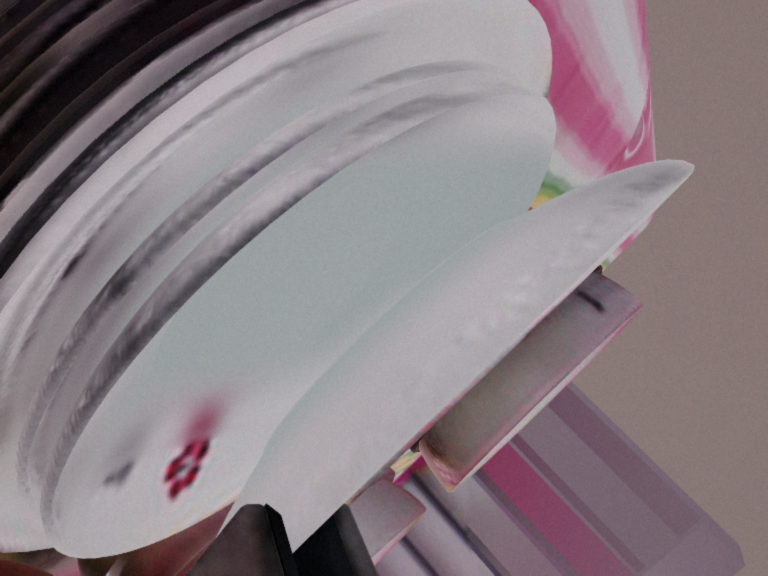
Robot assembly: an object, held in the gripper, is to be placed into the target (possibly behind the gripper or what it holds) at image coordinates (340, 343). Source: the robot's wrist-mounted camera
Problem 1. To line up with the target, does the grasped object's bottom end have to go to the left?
yes

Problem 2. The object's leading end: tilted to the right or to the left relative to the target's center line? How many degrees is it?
0°

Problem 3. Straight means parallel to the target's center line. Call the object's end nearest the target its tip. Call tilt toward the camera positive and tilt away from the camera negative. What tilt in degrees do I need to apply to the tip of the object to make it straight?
-6°

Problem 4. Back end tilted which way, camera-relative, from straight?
Away from the camera.

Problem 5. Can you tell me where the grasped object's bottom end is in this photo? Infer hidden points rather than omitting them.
[393, 342]

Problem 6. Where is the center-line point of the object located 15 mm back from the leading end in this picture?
[434, 385]

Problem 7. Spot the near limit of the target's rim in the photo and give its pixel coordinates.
[236, 252]

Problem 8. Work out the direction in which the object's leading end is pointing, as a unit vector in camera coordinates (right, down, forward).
[-0.68, -0.71, 0.19]

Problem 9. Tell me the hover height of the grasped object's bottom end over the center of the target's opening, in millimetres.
9 mm

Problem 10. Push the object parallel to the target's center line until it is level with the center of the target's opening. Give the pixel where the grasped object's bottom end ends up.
[369, 316]
